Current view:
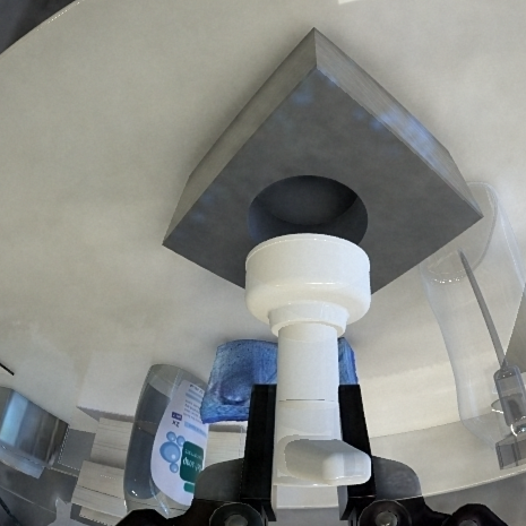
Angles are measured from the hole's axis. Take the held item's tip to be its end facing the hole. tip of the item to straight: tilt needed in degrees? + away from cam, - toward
+12.4°
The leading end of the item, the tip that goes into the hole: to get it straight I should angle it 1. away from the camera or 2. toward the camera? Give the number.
1
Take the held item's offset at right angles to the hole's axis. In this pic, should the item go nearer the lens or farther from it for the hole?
Nearer
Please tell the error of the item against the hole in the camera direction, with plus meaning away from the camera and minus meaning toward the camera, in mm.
+7.6 mm
